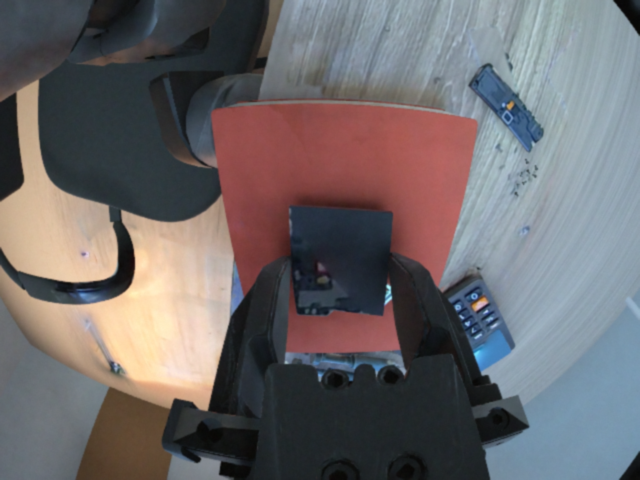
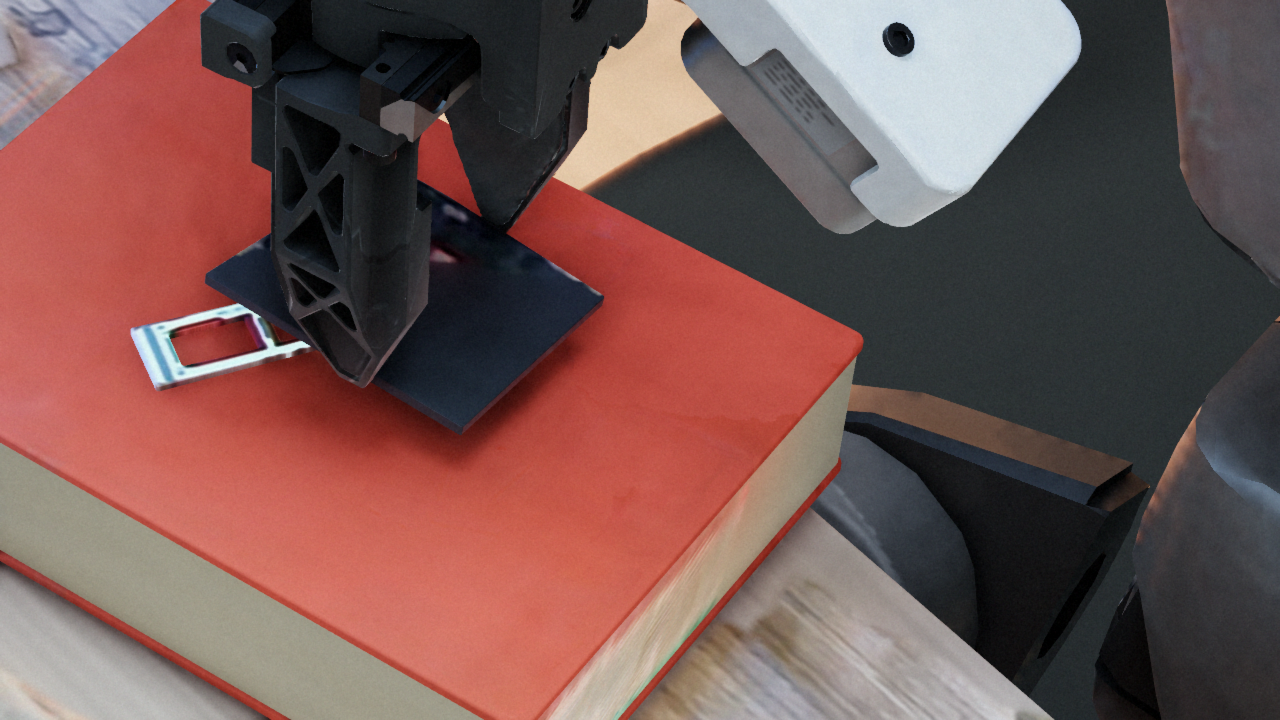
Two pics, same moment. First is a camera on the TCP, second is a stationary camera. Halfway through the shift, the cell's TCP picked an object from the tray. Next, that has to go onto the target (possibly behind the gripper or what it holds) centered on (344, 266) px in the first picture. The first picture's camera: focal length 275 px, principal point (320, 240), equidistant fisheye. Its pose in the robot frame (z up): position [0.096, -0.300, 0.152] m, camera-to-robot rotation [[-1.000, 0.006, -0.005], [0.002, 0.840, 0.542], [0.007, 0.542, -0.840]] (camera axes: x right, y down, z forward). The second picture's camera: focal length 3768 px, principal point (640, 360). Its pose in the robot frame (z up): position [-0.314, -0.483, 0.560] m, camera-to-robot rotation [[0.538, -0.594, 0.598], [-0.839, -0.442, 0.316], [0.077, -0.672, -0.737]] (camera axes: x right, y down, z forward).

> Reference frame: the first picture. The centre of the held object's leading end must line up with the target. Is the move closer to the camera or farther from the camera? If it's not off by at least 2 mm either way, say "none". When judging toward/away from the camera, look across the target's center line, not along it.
Farther
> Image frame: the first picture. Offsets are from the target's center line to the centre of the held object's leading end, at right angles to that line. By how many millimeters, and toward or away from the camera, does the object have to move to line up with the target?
12.4 mm away from the camera.
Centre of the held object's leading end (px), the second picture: (405, 293)
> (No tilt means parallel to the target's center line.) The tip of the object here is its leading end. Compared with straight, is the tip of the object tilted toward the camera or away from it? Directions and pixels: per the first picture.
The tip is tilted 6° away from the camera.
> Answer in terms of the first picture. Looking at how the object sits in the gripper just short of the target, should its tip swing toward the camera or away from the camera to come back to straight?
Its tip should swing 6° toward the camera.
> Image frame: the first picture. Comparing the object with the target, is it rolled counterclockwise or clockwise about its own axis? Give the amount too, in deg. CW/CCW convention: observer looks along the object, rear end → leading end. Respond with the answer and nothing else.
Clockwise, 1°
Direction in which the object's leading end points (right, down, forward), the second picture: [-0.17, 0.62, 0.77]
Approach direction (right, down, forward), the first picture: [-0.01, -0.54, 0.84]
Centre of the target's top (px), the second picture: (341, 328)
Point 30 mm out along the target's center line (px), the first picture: (349, 308)
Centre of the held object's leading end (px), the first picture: (342, 266)
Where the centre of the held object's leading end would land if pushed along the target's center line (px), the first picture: (339, 247)
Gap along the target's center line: 14.9 mm
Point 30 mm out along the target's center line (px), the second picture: (344, 216)
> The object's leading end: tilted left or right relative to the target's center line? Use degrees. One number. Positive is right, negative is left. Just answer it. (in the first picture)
-1
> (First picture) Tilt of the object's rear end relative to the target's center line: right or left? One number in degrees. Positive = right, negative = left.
1
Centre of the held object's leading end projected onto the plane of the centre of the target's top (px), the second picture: (402, 347)
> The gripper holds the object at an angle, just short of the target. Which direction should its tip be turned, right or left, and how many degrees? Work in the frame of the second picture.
Right, 5 degrees
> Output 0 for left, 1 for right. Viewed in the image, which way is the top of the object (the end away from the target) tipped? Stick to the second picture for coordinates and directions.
1
